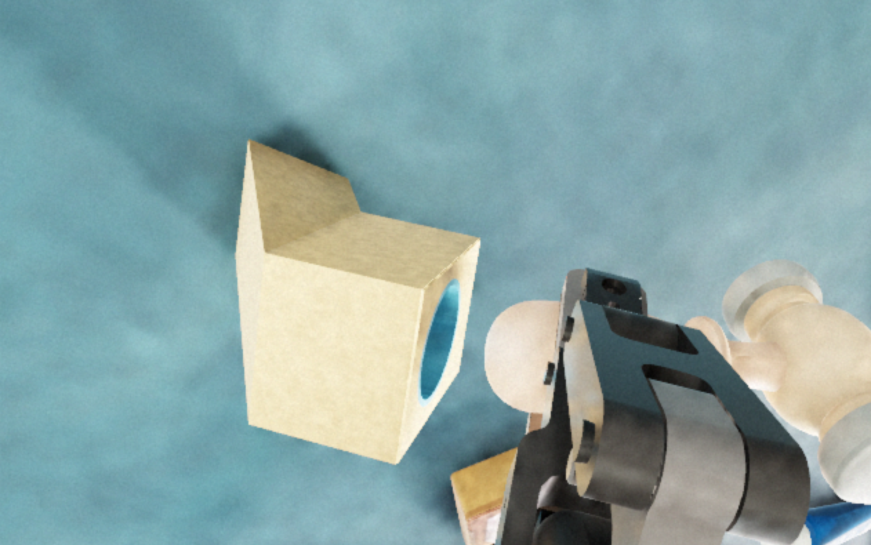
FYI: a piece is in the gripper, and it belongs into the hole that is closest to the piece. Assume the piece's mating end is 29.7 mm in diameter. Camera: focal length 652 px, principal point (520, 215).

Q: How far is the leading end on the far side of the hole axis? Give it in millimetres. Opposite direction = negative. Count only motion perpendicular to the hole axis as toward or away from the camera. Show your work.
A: Leading end at (486, 353), hole at (440, 341)
Gap along the axis ≈ 12.3 mm
Pushed straight in, it lands at (442, 342)
Its miss has a component of 1.9 px further from the camera
Scale that way ≈ 0.81 px/mm
Offset = 1.9 / 0.81 = 2.3 mm
Final answer: 2.3
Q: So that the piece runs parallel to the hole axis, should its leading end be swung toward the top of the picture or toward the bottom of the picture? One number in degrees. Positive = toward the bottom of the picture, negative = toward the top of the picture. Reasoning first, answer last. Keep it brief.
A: Leading end at (486, 353)
50 mm back along its center line: (658, 361)
If it were straight, that would be at (675, 399)
The difference has a component of 34.7 px toward the top of the picture
At about 3.79 px/mm, that's 34.7 / 3.79 = 9.2 mm
Its rear end leans asin(9.2 / 50) = 11° that way, so its leading end points toward the bottom of the picture
Final answer: -11
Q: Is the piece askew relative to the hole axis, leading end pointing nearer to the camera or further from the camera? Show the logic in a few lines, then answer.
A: If it were straight, the piece would be seen about 82° from end-on
It's seen about 102° from end-on
Its rear end leans 102 - 82 = 20° further from the camera, so its leading end points nearer to the camera
Final answer: nearer
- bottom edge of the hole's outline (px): (425, 400)
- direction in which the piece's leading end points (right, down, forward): [-0.96, -0.10, -0.25]
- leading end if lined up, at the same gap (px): (485, 352)
